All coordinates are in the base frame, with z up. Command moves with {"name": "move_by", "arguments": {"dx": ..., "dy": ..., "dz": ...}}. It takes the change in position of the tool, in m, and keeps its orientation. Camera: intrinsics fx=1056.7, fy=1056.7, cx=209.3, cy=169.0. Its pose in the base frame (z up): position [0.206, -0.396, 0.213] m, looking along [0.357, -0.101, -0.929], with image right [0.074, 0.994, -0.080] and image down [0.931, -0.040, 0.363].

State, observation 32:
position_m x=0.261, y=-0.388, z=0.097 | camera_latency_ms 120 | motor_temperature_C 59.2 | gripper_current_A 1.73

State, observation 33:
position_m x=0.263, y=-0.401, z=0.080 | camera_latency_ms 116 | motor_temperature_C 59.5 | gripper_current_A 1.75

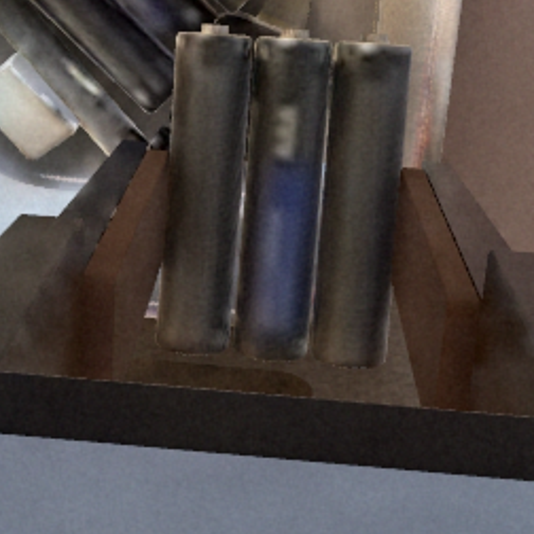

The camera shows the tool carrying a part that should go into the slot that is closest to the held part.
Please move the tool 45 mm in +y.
{"name": "move_by", "arguments": {"dx": 0.000, "dy": 0.045, "dz": 0.000}}
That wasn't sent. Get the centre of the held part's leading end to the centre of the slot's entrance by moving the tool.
{"name": "move_by", "arguments": {"dx": 0.010, "dy": -0.011, "dz": -0.009}}
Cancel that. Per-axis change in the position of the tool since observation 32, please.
x=0.002, y=-0.013, z=-0.017
